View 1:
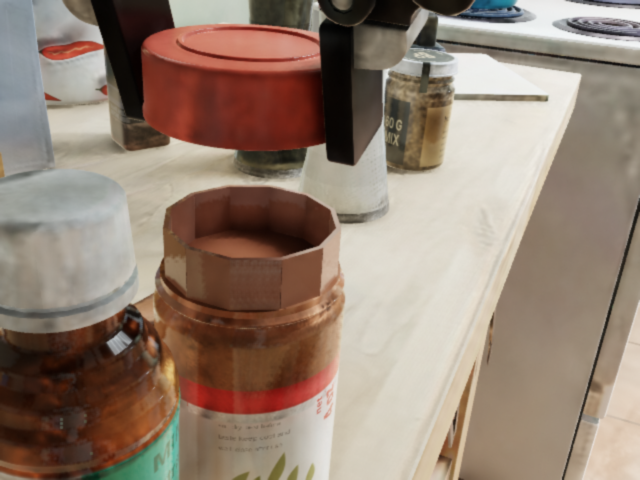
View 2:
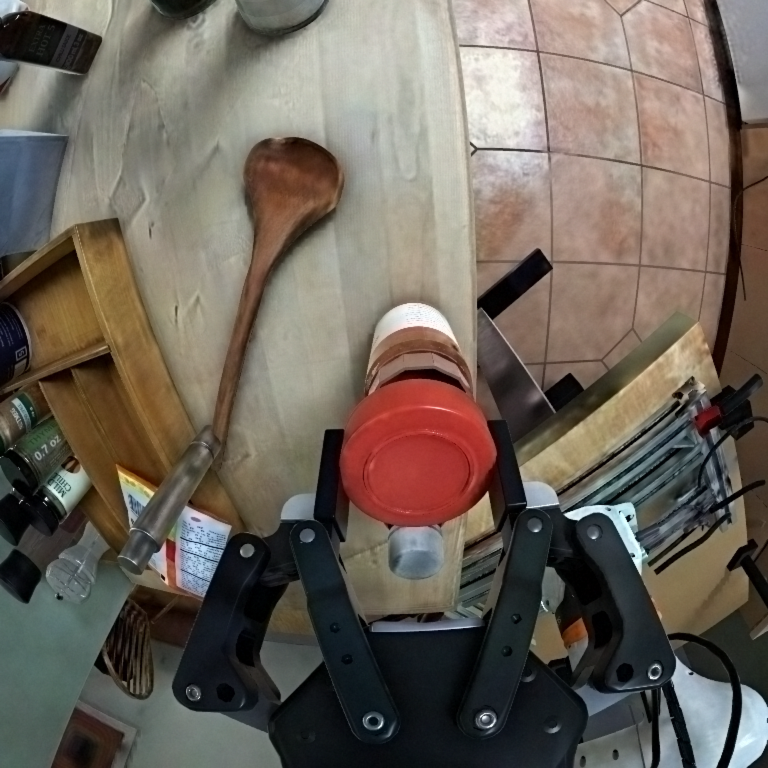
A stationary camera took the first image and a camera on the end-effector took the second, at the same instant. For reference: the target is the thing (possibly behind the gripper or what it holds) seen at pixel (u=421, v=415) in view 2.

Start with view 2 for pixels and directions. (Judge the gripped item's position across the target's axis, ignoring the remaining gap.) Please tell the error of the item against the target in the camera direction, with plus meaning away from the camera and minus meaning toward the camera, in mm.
-4.4 mm

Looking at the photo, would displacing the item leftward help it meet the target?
No
